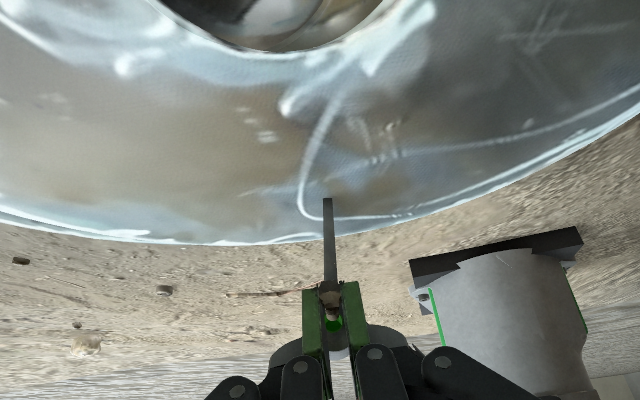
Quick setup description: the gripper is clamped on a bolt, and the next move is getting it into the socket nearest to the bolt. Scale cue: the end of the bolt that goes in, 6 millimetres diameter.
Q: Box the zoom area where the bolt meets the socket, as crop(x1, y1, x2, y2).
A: crop(280, 260, 380, 360)
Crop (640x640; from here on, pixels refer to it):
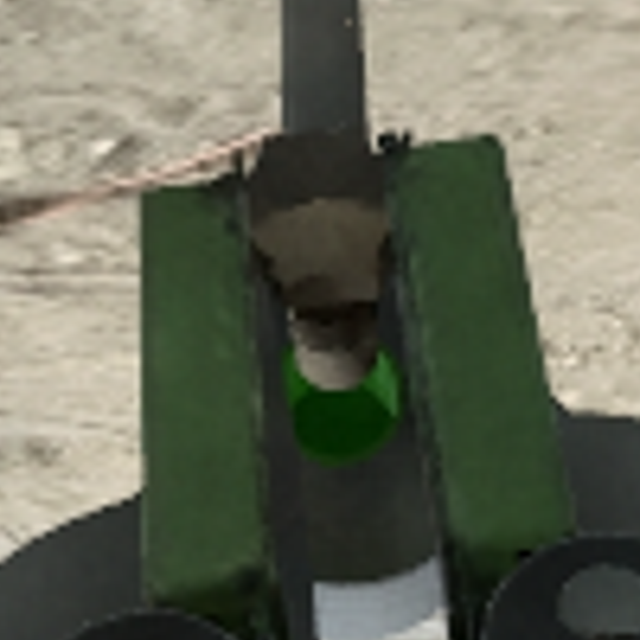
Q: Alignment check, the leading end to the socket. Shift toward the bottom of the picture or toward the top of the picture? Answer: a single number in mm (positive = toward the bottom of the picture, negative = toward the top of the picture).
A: 2.4
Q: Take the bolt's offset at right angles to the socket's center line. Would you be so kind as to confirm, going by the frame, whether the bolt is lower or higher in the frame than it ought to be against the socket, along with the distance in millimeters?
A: Higher, 2.4 mm
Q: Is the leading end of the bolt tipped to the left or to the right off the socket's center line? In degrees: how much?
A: Right, 2°
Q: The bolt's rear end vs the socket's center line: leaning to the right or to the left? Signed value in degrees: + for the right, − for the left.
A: -2
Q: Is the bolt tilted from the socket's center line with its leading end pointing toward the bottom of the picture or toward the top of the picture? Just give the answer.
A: Down
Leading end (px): (337, 351)
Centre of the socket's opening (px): (336, 394)
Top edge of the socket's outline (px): (335, 332)
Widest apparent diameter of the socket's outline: 124 px
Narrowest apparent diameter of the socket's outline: 120 px
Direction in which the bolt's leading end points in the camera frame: [0.07, 0.62, 0.78]
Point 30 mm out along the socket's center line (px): (328, 283)
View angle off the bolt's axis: 21°
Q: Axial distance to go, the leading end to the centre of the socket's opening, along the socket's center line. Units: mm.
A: Unclear from nearly end-on: probably 0 to 15 mm. A side view would settle it.
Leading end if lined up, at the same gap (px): (335, 386)
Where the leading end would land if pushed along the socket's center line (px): (338, 360)
